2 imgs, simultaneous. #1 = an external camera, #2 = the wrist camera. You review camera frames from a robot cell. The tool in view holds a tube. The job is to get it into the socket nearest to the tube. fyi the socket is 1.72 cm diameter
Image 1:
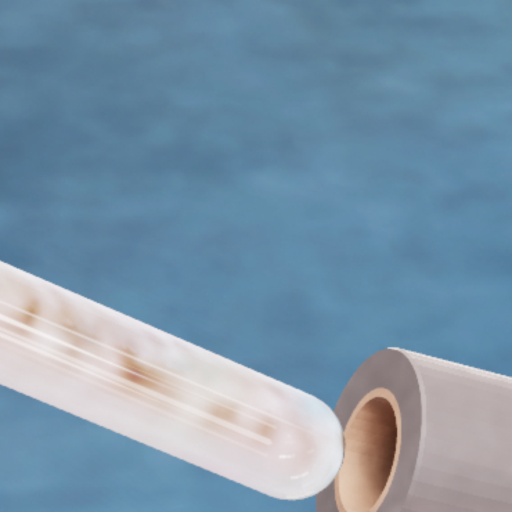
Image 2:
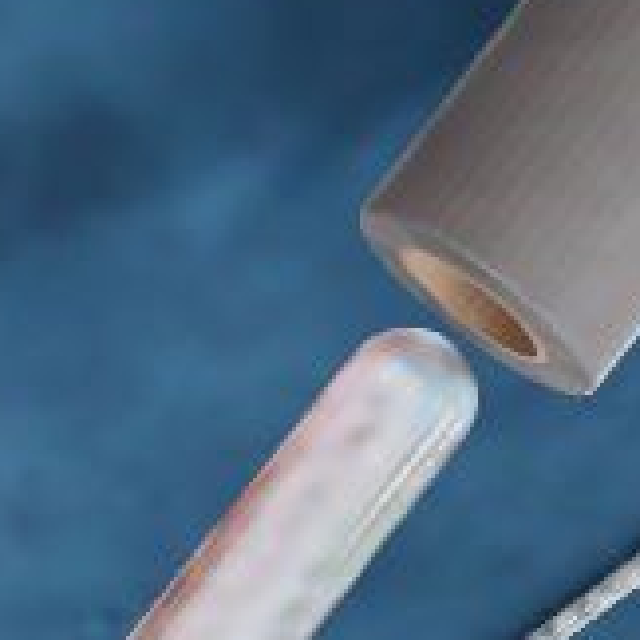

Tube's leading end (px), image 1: (336, 464)
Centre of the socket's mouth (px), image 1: (367, 456)
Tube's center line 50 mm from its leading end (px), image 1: (25, 333)
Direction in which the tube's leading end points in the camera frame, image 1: [0.85, 0.38, 0.35]
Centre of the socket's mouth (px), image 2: (473, 306)
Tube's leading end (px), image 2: (448, 345)
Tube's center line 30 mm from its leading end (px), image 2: (282, 557)
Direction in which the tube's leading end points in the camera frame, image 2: [0.61, -0.78, 0.12]
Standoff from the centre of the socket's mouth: 4.5 mm
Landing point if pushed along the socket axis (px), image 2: (473, 312)
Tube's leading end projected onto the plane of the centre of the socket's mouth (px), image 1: (364, 471)
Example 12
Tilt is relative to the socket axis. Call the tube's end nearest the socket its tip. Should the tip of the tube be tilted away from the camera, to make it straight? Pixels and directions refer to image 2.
No
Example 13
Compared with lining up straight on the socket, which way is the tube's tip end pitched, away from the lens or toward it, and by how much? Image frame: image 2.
Away from the lens, 8°
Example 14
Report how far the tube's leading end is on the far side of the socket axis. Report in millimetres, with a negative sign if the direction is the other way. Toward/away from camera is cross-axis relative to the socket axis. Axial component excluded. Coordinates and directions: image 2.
2.2
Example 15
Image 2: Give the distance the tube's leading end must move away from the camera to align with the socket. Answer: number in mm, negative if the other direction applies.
-2.2
